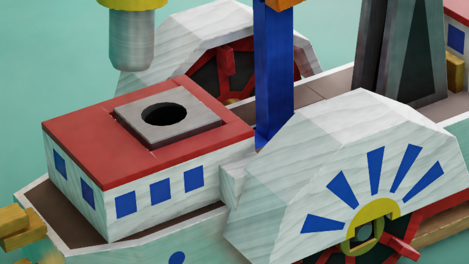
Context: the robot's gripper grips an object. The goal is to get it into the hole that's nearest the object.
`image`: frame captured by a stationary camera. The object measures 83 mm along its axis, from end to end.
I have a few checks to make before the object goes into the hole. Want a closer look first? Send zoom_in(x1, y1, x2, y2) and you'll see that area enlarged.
zoom_in(40, 0, 240, 200)
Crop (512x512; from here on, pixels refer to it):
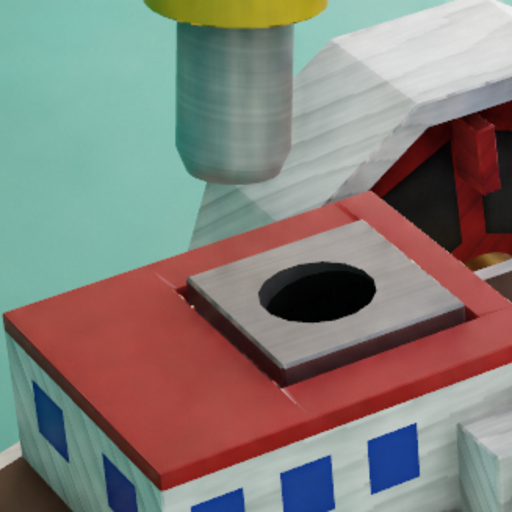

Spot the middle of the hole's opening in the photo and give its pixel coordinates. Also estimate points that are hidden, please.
(317, 291)

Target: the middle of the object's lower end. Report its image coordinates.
(233, 168)

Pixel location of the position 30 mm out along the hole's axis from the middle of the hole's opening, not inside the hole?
(300, 78)

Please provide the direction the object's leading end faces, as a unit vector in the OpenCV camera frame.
[-0.05, 0.92, 0.38]

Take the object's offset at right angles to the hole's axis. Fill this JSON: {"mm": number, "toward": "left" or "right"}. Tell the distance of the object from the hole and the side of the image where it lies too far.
{"mm": 9.0, "toward": "left"}

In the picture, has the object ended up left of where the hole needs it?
Yes

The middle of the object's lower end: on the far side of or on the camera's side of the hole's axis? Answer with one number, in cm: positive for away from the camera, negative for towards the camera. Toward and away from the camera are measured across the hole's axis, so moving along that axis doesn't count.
-0.24

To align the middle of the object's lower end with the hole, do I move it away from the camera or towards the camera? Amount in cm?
0.24 cm away

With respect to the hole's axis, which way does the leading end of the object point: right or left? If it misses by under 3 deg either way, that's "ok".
Left

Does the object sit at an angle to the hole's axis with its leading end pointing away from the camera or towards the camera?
Towards

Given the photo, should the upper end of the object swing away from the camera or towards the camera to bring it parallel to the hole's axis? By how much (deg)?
9 deg towards
